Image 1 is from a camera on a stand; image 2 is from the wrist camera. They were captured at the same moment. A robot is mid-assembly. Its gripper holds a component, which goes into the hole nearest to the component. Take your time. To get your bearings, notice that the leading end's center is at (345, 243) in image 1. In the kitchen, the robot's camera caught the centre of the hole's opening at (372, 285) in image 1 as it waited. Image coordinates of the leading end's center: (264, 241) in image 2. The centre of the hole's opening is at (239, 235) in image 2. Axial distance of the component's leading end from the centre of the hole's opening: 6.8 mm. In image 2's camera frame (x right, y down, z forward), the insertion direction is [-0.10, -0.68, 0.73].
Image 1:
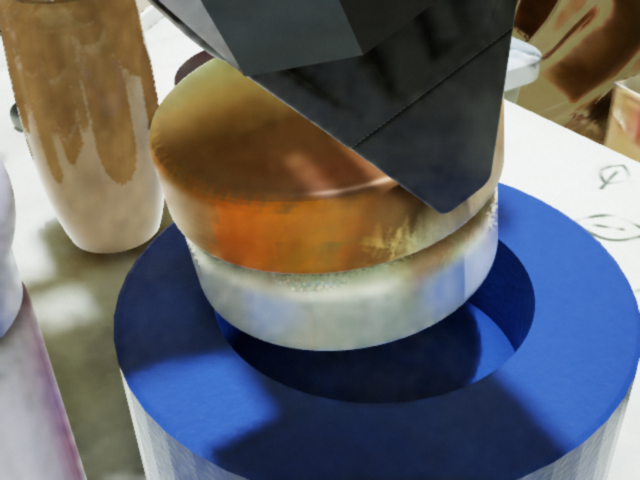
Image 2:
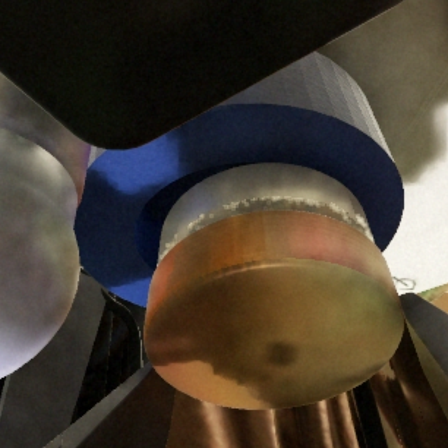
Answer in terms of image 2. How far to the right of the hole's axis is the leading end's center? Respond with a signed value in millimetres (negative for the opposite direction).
+8.1

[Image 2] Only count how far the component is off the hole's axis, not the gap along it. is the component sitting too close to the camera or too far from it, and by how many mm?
too close to the camera, 4.2 mm

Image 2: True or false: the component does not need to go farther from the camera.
False

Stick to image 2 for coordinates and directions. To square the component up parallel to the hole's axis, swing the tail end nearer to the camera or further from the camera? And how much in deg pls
Further, 7°

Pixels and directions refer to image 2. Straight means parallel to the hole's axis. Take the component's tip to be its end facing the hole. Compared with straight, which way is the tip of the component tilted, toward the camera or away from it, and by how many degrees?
Away from the camera, 7°

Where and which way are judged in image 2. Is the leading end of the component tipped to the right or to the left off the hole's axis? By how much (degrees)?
Right, 2°

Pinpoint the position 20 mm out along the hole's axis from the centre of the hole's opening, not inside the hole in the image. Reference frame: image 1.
(373, 211)

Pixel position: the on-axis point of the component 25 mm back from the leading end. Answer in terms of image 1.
(331, 152)

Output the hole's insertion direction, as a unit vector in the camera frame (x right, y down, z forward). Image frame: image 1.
[0.03, 0.82, 0.58]

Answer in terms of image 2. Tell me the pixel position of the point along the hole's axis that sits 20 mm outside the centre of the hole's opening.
(245, 286)

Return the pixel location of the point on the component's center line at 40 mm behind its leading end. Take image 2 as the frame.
(276, 351)

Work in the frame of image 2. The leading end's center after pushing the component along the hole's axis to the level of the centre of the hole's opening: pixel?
(262, 225)

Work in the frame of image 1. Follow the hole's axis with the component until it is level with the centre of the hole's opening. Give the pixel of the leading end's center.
(346, 267)

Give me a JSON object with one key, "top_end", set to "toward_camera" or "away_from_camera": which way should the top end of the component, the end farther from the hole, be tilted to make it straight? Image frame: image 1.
{"top_end": "away_from_camera"}

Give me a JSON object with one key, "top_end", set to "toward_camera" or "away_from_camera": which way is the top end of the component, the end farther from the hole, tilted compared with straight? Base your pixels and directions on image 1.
{"top_end": "toward_camera"}
